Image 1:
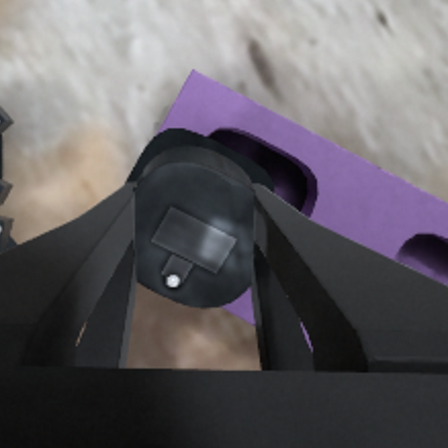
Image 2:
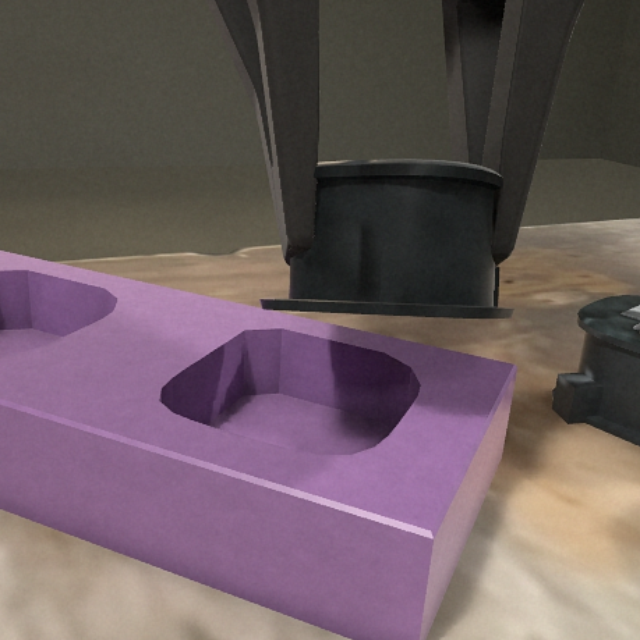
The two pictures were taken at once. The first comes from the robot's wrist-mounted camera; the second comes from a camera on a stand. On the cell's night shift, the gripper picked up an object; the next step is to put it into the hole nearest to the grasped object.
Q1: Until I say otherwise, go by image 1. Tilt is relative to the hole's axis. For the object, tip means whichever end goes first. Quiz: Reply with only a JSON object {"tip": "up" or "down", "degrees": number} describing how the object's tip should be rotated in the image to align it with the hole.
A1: {"tip": "down", "degrees": 20}
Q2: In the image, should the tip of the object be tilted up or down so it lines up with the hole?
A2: down
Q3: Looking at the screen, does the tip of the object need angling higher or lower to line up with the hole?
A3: Lower
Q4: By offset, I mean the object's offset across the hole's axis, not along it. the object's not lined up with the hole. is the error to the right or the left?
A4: to the left
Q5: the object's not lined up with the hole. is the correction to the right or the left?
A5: to the right
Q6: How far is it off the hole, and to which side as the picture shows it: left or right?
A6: 14.1 mm to the left
